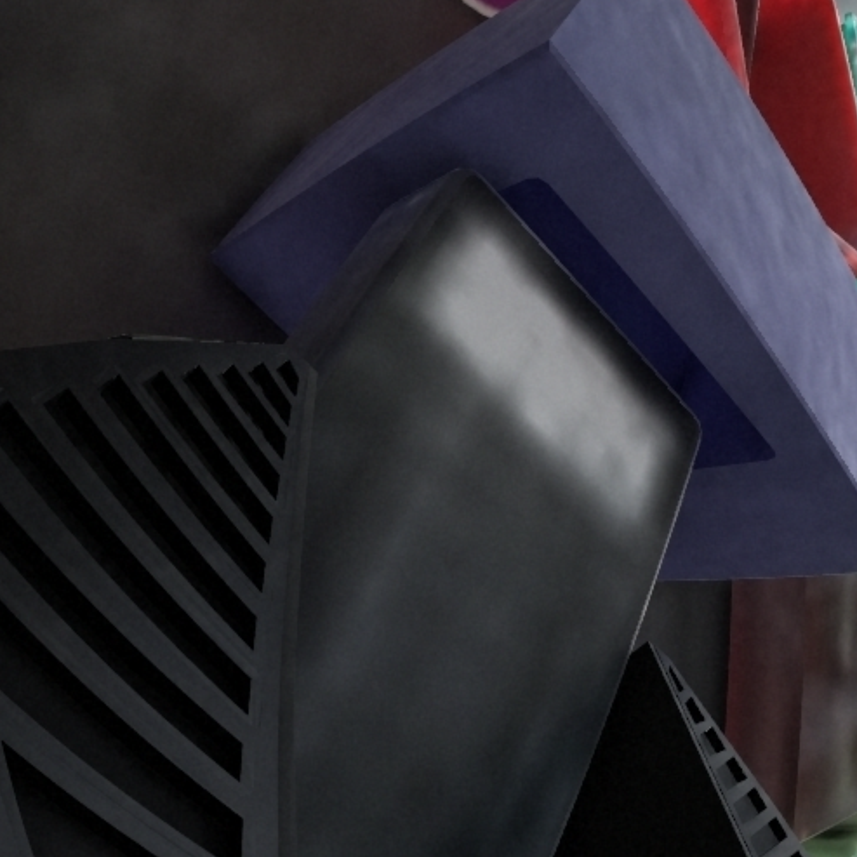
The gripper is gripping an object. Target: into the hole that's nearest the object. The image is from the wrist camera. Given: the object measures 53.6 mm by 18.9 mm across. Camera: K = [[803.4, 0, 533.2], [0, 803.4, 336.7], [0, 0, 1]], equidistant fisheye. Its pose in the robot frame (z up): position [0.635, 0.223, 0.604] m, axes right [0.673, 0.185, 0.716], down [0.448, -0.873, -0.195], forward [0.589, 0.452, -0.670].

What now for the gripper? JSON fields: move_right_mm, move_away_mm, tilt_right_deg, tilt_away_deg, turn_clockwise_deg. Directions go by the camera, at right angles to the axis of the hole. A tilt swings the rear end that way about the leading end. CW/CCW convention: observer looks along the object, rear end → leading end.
{"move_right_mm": 9.4, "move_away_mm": 3.6, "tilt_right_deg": 0, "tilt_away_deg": 1, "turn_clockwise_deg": 1}
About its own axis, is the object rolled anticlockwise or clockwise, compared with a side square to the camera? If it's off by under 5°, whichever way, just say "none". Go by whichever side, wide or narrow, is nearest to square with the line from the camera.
clockwise
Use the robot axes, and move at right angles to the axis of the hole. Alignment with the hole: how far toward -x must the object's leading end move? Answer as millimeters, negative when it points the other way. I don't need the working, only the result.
-9.3
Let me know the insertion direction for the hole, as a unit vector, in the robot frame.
[0.27, 0.96, 0.00]
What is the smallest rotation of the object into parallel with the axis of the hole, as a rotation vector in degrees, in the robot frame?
[0, 0, 1]
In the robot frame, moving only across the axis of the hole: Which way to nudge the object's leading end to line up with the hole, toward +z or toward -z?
+z
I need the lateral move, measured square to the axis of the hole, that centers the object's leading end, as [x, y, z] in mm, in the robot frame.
[9.3, -2.6, 3.0]
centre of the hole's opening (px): (615, 348)
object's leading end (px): (557, 316)
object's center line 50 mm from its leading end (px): (397, 639)
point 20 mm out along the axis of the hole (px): (569, 460)
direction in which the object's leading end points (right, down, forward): [0.36, -0.71, 0.60]
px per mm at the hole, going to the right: 6.9
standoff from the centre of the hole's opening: 1.8 mm
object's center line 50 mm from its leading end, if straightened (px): (399, 641)
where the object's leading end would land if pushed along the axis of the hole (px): (561, 307)
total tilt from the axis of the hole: 1°
